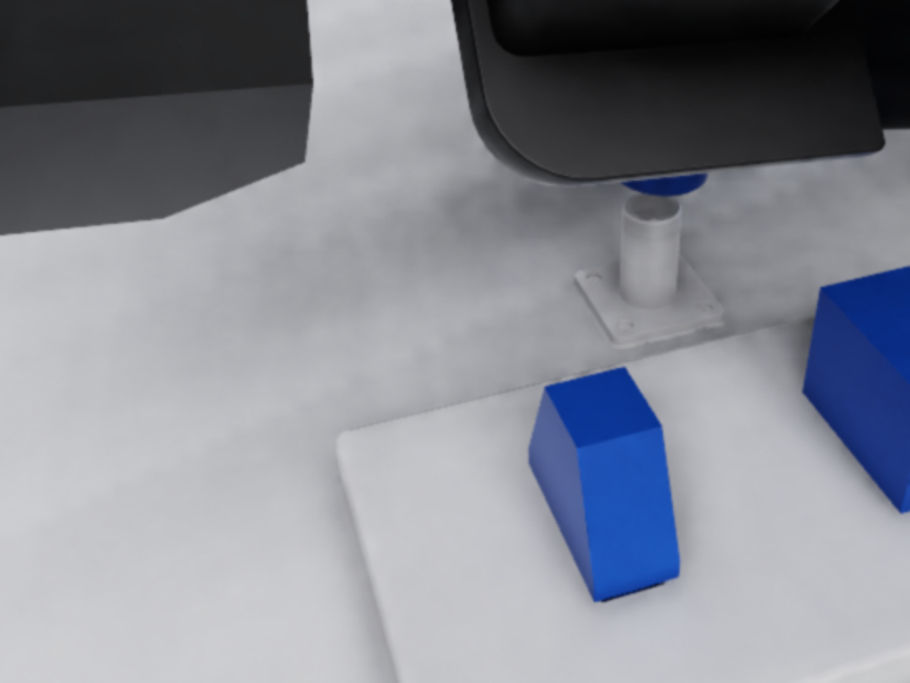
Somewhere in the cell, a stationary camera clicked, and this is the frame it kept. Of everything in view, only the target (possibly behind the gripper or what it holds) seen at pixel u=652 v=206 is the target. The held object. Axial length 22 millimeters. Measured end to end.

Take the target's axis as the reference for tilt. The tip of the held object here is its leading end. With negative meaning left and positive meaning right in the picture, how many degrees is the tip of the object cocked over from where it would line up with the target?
-5°

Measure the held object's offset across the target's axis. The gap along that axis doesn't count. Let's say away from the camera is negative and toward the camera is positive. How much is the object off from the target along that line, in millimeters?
-4.9 mm

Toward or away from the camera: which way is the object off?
Away from the camera

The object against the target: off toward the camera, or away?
away
